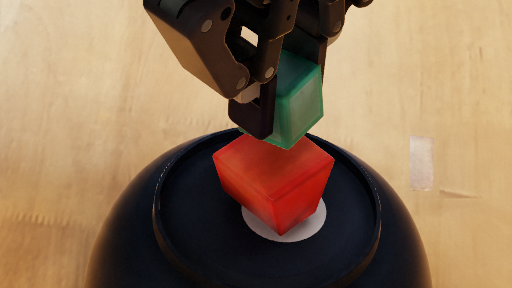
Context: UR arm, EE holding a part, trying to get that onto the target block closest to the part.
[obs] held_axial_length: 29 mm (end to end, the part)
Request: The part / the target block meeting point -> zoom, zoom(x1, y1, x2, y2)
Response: zoom(210, 20, 420, 230)
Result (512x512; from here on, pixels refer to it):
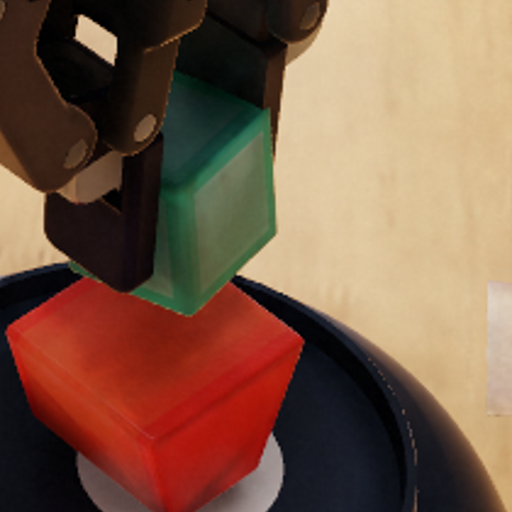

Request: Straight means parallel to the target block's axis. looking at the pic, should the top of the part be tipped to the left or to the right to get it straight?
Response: right

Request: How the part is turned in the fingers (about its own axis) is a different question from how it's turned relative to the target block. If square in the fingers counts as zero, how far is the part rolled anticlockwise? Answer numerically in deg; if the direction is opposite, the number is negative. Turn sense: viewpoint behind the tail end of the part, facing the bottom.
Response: 8

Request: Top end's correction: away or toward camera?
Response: toward

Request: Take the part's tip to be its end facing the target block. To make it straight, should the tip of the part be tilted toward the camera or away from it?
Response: The tip should be tilted 6° away from the camera.

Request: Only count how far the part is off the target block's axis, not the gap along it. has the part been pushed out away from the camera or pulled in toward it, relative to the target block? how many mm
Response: pushed out away from the camera, 5.9 mm

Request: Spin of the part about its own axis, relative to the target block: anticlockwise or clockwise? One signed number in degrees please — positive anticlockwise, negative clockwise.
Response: 10

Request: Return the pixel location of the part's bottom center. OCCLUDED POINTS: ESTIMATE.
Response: [174, 253]

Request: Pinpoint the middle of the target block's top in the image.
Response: [155, 331]

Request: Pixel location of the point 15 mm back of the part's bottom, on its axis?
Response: [168, 186]

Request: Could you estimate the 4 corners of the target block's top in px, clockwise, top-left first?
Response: [3, 325], [159, 224], [307, 337], [151, 444]

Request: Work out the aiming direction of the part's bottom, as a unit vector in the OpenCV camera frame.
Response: [0.08, 0.77, 0.63]

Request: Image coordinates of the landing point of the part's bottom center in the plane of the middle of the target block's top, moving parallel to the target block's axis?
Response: [168, 309]
